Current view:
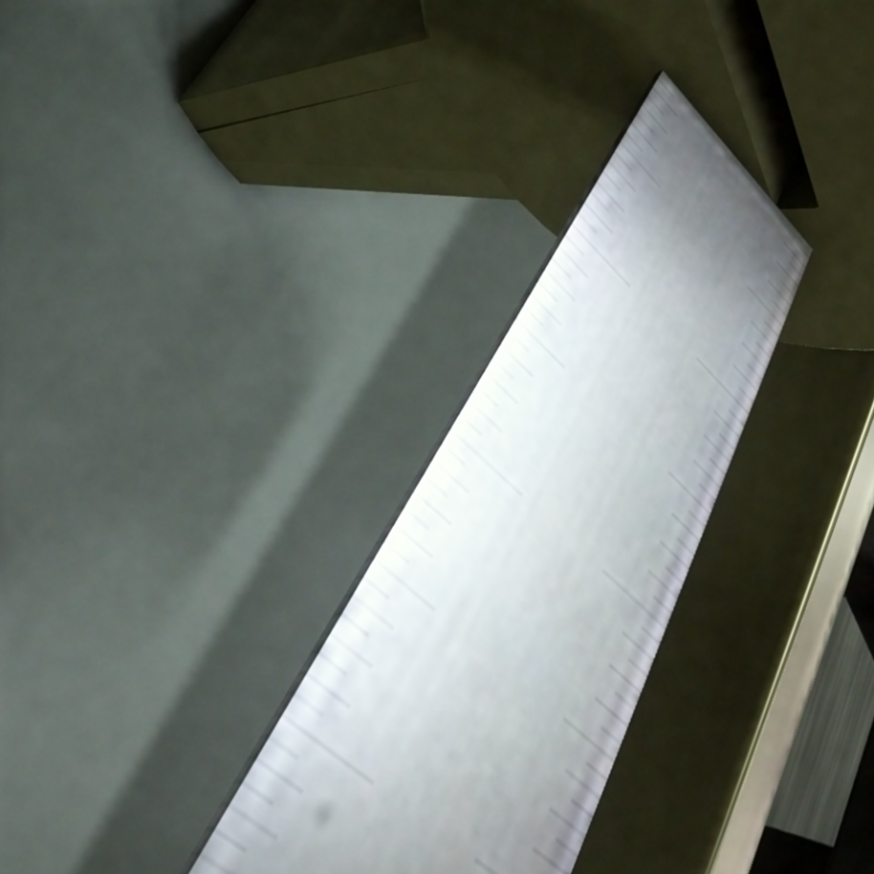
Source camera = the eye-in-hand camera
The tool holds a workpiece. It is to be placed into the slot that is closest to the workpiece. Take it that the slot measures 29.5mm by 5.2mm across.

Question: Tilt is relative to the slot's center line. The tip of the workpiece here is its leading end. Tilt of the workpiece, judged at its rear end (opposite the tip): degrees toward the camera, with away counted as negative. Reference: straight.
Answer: 10°
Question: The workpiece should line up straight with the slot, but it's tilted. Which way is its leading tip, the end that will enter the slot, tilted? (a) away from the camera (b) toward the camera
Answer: a
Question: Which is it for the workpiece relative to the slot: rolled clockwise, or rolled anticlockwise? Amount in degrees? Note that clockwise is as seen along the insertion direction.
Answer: 25 degrees anticlockwise
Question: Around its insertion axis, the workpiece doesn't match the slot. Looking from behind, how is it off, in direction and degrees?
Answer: Counter-clockwise by 25°
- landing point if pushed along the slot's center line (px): (752, 130)
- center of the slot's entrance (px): (763, 102)
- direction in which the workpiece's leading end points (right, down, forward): [0.40, -0.73, 0.55]
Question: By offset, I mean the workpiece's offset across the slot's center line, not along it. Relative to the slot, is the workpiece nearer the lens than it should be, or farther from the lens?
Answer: Farther
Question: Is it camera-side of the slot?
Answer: No.
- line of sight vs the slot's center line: 44 degrees
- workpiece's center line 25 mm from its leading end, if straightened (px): (650, 349)
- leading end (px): (736, 164)
